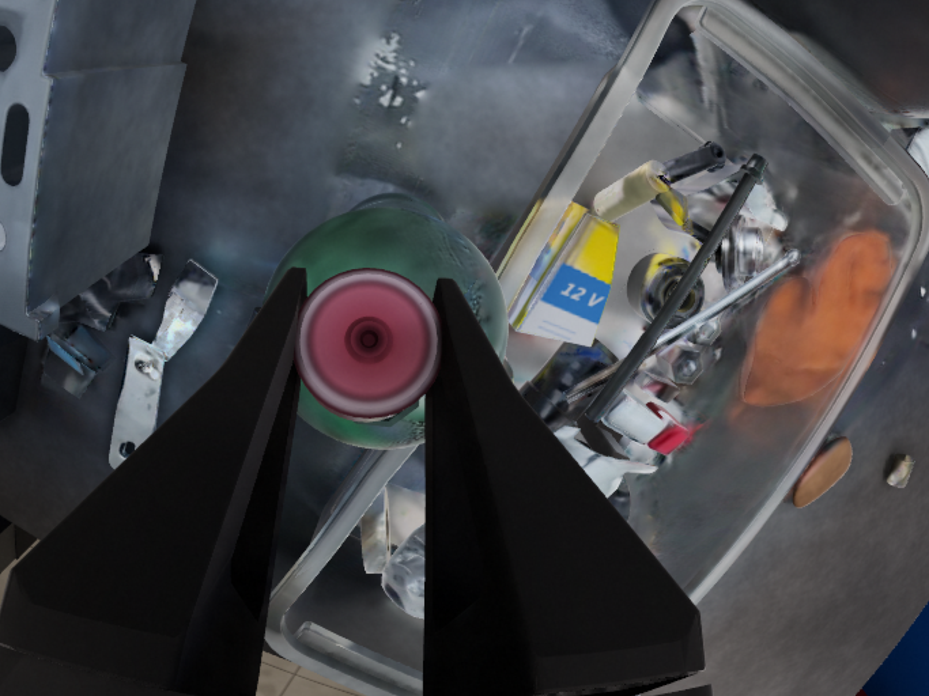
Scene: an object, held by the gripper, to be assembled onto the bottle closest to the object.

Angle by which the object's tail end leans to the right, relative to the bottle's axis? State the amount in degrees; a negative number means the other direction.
1
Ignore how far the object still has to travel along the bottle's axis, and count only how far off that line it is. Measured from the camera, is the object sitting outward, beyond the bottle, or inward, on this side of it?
Inward
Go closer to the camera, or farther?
Farther.
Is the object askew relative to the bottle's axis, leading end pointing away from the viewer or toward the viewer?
away
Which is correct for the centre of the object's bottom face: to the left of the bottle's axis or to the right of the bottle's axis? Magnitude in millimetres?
left, 3.3 mm
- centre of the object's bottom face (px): (365, 357)
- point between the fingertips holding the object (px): (370, 293)
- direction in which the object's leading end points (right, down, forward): [-0.01, 0.32, 0.95]
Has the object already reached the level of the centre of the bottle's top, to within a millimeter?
no
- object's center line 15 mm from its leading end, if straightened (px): (360, 382)
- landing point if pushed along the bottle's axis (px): (368, 342)
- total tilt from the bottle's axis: 26°
